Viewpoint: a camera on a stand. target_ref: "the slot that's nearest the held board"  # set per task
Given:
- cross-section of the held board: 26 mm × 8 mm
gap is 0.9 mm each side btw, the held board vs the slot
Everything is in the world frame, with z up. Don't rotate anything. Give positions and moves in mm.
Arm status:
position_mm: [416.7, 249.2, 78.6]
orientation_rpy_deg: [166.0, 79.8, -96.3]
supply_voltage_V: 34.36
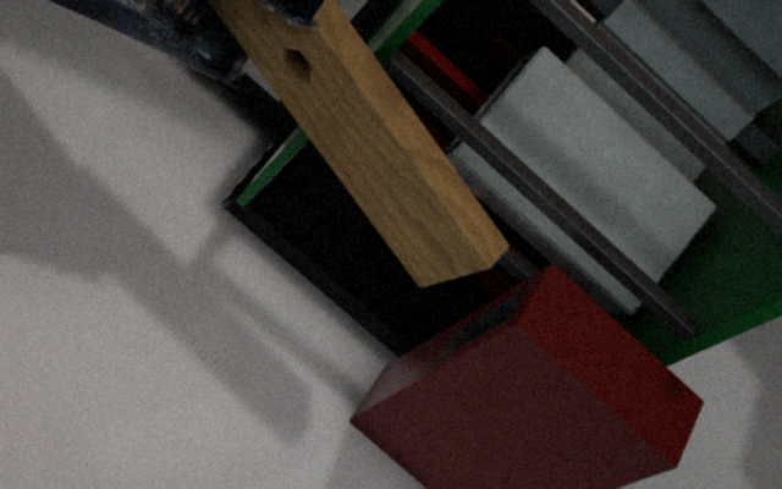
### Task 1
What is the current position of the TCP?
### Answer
[416.7, 249.2, 78.6]

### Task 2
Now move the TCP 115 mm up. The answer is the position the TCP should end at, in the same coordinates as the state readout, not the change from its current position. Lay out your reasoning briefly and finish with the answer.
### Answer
Now at [416.7, 249.2, 78.6]
Move by [0.0, 0.0, 115.0]
x: 416.7 + 0.0 = 416.7
y: 249.2 + 0.0 = 249.2
z: 78.6 + 115.0 = 193.6
Final answer: [416.7, 249.2, 193.6]

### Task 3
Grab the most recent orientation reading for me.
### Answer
[166.0, 79.8, -96.3]
